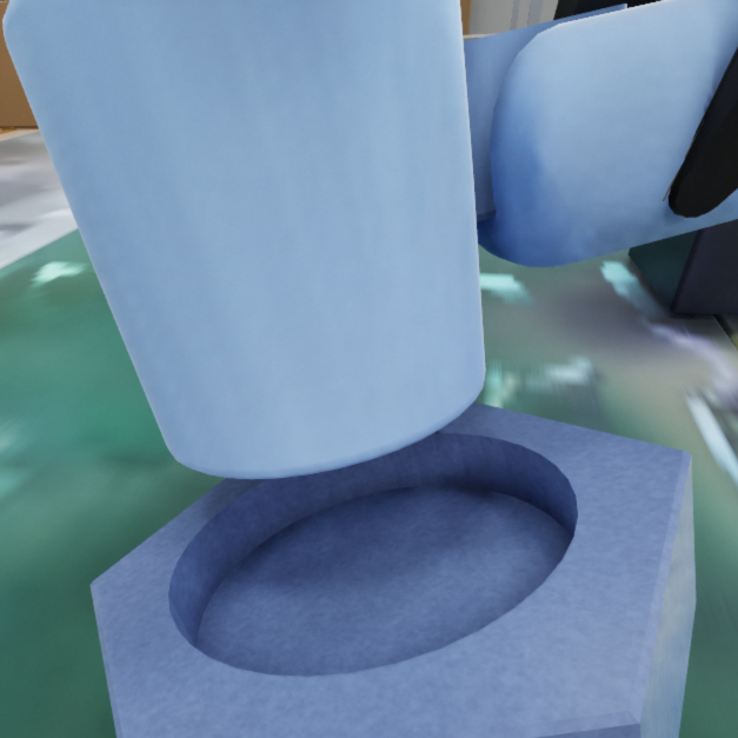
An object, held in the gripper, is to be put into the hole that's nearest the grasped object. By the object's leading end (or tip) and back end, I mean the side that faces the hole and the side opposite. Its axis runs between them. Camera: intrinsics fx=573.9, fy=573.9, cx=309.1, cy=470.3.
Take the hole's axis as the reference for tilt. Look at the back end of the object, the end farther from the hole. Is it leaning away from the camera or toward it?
Toward it
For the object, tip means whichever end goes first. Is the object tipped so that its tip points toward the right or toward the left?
Its tip points toward the left.
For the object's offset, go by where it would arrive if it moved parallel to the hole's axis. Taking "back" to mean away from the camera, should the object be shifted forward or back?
forward
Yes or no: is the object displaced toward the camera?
No
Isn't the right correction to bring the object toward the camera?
Yes
